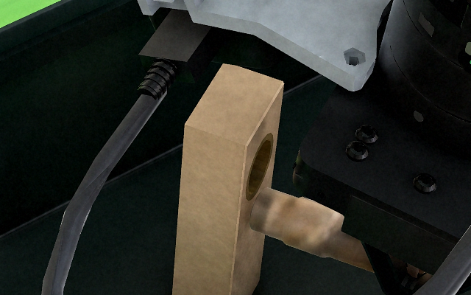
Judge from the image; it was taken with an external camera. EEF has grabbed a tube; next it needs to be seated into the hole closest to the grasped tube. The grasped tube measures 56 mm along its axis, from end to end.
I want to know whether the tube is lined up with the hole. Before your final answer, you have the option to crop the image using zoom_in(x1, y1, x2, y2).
zoom_in(170, 50, 390, 270)
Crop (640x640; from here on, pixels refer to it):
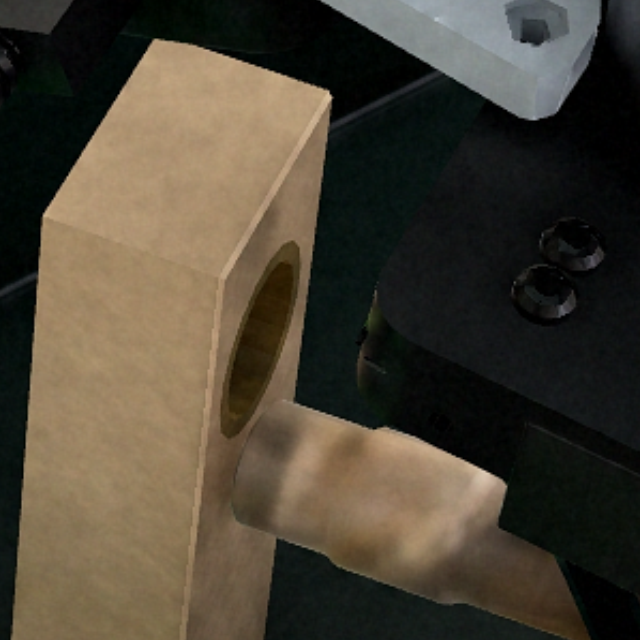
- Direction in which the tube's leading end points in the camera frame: [-0.92, -0.32, 0.24]
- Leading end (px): (253, 459)
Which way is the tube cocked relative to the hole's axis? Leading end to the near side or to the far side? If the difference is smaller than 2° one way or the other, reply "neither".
neither
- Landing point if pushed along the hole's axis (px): (223, 448)
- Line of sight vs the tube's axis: 78°
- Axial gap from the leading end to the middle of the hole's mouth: 0.35 cm
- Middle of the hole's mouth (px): (260, 340)
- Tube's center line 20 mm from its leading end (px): (425, 520)
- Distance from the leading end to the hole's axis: 1.24 cm
